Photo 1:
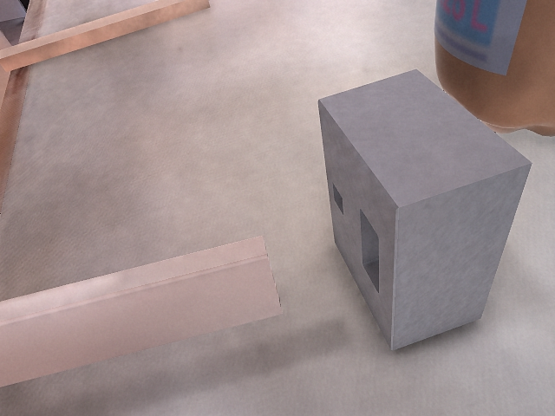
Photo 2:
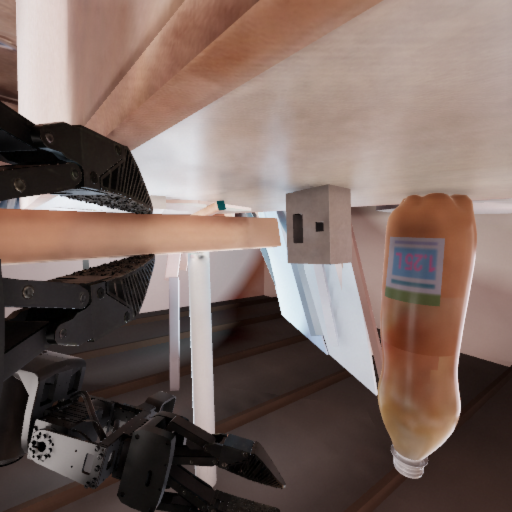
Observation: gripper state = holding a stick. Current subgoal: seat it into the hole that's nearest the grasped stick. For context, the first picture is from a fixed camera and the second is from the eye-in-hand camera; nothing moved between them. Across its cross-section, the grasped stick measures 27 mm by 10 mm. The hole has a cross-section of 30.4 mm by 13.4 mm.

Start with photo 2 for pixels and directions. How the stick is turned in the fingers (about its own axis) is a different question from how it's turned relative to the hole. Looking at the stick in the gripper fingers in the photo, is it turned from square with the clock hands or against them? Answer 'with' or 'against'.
against
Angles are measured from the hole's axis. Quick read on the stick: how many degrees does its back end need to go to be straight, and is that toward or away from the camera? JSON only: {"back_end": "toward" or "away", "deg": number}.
{"back_end": "away", "deg": 4.7}
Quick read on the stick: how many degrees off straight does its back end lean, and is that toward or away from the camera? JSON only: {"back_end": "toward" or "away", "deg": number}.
{"back_end": "toward", "deg": 4.7}
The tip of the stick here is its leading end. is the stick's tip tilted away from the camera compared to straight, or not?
yes
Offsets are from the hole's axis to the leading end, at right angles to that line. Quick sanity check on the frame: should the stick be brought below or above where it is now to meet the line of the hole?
Above
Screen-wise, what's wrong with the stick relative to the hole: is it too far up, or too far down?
It's too far down on the screen.
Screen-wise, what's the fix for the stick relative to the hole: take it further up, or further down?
Take it further up on the screen.
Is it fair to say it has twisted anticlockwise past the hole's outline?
Yes
